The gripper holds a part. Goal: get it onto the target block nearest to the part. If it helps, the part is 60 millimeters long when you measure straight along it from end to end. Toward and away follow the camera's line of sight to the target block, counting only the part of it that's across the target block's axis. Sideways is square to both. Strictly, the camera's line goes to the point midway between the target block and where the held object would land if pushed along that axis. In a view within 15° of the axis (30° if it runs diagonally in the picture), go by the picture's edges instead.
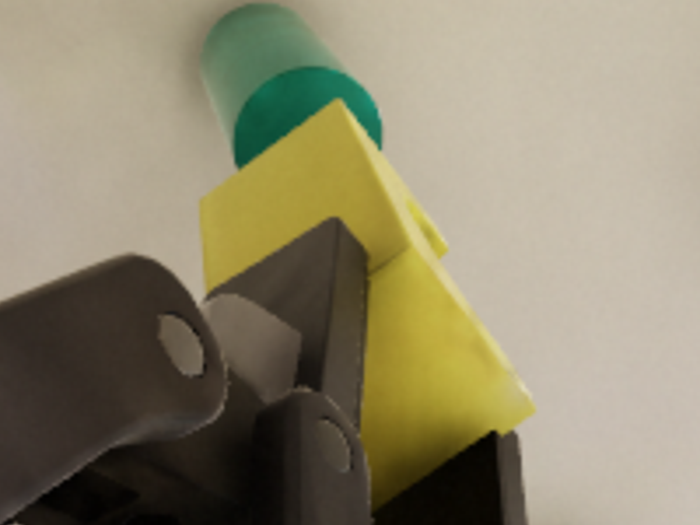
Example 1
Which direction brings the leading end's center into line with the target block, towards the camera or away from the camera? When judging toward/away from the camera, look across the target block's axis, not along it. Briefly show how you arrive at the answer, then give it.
Leading end at (318, 214), target block at (309, 142)
Gap along the axis ≈ 21.1 mm
Pushed straight on, it lands at (297, 173)
Its miss has a component of 21.2 px away from the camera
Scale that way ≈ 5.07 px/mm
Offset = 21.2 / 5.07 = 4.2 mm
=> Towards

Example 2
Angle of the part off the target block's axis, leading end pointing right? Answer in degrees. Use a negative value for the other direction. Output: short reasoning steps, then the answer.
Leading end at (318, 214)
50 mm back along its center line: (366, 359)
If it were straight, that would be at (391, 354)
The difference has a component of 24.0 px left
At about 7.76 px/mm, that's 24.0 / 7.76 = 3.1 mm
Its back end leans asin(3.1 / 50) = 4° that way, so its leading end points right
=> +4

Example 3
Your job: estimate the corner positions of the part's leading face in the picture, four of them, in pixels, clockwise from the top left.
(196, 201), (338, 96), (437, 226), (300, 323)

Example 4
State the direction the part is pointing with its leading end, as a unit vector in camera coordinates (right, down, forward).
[-0.07, -0.35, 0.93]

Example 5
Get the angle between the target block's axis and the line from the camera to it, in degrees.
21

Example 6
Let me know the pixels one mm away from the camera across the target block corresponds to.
5.1

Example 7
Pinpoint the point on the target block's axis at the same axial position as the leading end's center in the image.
(332, 180)
